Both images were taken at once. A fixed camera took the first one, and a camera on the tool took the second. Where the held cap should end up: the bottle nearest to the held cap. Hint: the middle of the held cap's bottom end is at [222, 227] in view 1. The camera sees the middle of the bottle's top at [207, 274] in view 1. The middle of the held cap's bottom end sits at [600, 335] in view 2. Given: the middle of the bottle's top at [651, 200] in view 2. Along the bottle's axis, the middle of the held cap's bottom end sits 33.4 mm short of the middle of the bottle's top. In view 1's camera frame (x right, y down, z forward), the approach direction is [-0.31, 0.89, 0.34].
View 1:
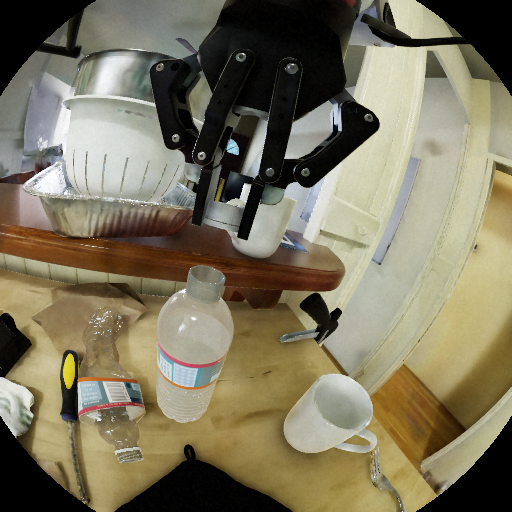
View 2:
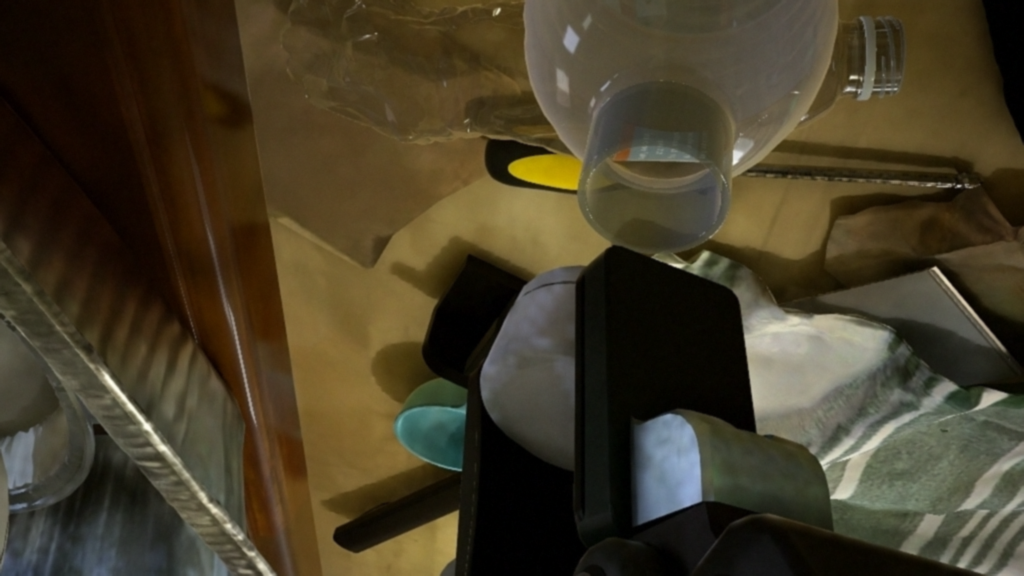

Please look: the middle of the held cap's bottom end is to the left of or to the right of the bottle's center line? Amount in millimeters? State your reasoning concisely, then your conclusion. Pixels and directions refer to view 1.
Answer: Leading end at [222, 227], bottle at [207, 274]
Gap along the axis ≈ 33.4 mm
Pushed straight on, it lands at [210, 271]
Its miss has a component of 2.0 px right
Scale that way ≈ 1.42 px/mm
Offset = 2.0 / 1.42 = 1.4 mm
Answer: 1.4 mm right
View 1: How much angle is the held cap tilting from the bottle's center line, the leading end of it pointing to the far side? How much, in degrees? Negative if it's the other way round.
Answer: -10
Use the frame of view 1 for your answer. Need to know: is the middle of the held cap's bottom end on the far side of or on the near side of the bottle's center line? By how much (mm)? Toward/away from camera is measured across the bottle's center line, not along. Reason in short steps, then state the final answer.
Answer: View 1: leading end at [222, 227], bottle at [207, 274]
View 2: leading end at [600, 335], bottle at [651, 200]
Let g be the gap along the axis, d the offset away from view 1's camera, and s the offset to the right in view 1
s ≈ 1.4 mm
In view 1 it looks 31.9 mm out along the axis: 0.88 g + 0.48 d = 31.9
In view 2 it looks -4.5 mm across the axis (right is positive): -0.92 d + 0.38 s = -4.5
Solving: g = 33.3 mm, d = 5.5 mm
Answer: 5.5 mm to the far side
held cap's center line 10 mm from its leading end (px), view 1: [226, 212]
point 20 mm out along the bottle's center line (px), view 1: [214, 247]
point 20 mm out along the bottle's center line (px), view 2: [639, 287]
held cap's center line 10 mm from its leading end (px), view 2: [579, 386]
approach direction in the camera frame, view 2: [0.19, -0.73, 0.66]
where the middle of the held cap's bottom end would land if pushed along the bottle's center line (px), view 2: [627, 182]
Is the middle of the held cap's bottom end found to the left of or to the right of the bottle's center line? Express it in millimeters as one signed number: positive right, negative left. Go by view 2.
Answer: -4.5
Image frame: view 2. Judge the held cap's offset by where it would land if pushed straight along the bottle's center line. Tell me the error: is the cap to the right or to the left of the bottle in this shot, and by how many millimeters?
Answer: To the left, 4.5 millimeters
